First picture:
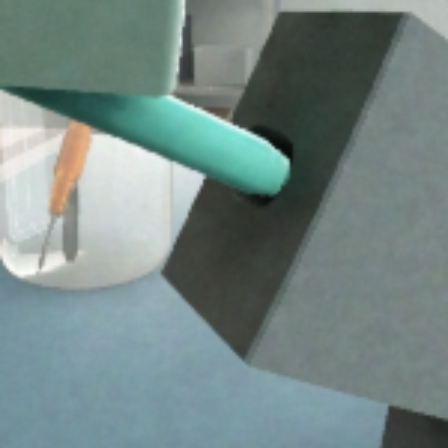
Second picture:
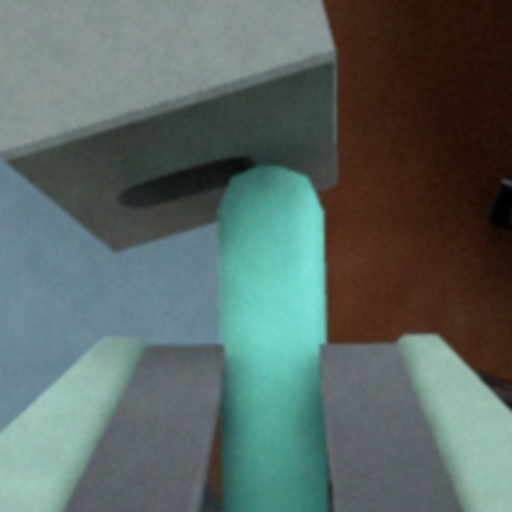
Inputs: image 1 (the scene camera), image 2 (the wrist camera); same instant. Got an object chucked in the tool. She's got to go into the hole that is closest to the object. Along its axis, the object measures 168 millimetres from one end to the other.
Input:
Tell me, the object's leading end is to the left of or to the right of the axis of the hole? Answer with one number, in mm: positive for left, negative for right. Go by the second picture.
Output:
-8
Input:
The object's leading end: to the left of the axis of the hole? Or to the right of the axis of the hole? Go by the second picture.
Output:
right
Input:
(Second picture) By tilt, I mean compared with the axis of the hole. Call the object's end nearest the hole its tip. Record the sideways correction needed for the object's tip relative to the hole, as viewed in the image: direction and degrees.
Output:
Left, 16°
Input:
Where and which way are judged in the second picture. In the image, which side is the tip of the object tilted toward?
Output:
Right
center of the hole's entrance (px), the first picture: (257, 165)
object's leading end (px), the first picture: (283, 179)
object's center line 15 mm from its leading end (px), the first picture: (158, 122)
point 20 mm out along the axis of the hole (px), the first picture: (110, 98)
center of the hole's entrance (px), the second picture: (187, 183)
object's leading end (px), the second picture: (270, 169)
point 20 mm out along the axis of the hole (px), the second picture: (246, 383)
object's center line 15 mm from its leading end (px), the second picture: (272, 326)
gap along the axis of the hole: 1 mm
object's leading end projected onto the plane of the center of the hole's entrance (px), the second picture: (267, 159)
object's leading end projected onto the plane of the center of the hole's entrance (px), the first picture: (289, 182)
